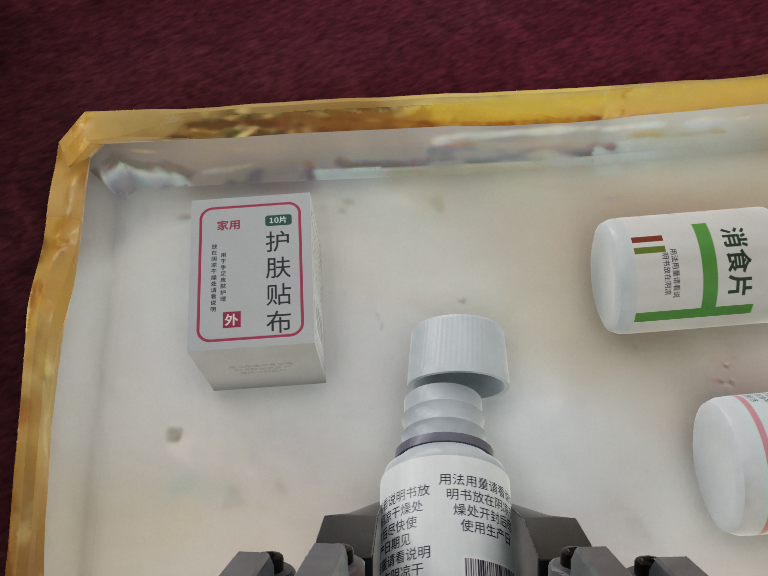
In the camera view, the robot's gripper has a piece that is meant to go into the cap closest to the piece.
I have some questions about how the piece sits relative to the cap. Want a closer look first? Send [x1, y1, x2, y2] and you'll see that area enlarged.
[240, 246, 570, 576]
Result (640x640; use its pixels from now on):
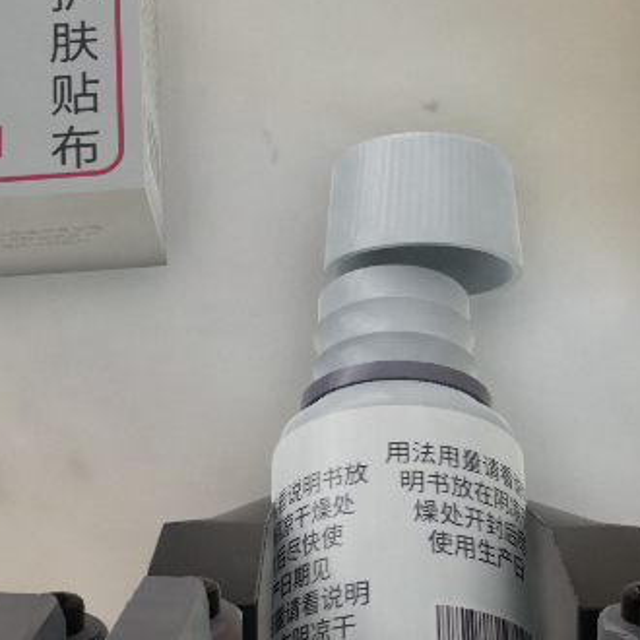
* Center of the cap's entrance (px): (423,273)
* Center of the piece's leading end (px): (393,304)
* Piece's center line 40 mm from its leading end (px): (400,577)
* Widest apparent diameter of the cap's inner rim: 179 px
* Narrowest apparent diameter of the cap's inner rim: 55 px
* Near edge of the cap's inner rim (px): (424,244)
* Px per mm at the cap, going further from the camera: 2.1
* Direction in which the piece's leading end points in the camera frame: [0.02, -0.79, 0.62]
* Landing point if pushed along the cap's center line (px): (392,273)
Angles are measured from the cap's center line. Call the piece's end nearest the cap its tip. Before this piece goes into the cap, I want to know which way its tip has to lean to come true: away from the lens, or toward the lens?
Toward the lens
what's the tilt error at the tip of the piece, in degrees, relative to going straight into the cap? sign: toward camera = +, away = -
-14°
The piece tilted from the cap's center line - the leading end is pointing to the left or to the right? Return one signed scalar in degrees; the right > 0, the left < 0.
-1
